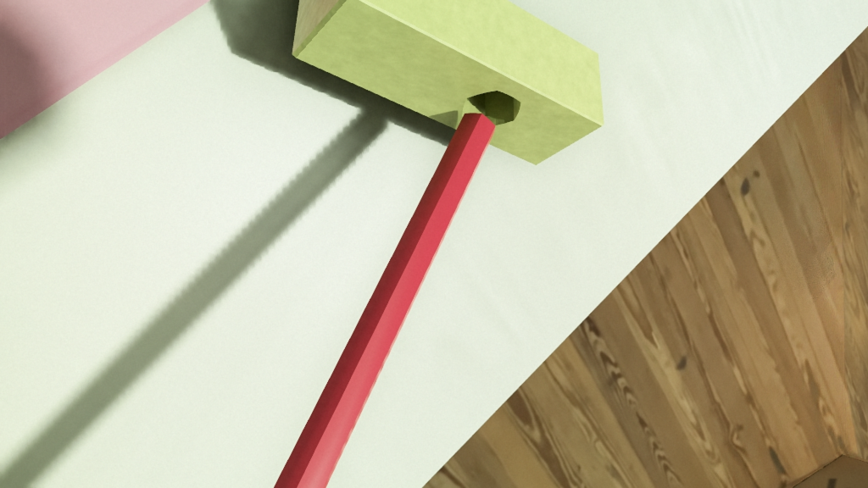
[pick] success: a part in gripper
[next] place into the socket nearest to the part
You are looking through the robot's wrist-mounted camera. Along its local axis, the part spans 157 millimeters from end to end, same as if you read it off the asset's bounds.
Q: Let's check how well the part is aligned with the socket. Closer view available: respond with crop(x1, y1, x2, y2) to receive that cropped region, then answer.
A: crop(410, 60, 570, 220)
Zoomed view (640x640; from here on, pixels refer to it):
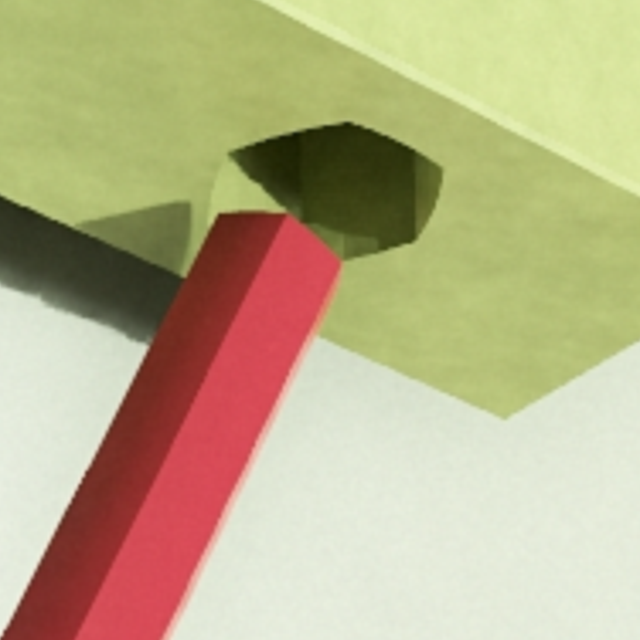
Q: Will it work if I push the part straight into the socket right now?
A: No. Swing the part's tail end 20° to the right and 8° away from the viewer, pivoting on its leading end. Move the part 3 mm to the right. Then slide it straight in.
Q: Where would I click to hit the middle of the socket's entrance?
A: [324, 197]
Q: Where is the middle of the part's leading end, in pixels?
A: [273, 261]
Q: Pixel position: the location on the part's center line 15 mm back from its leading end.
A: [175, 459]
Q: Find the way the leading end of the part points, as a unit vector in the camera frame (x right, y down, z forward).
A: [0.38, -0.79, 0.49]
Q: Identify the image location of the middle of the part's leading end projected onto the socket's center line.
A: [324, 243]
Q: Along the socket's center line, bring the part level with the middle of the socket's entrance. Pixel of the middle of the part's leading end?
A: [273, 215]
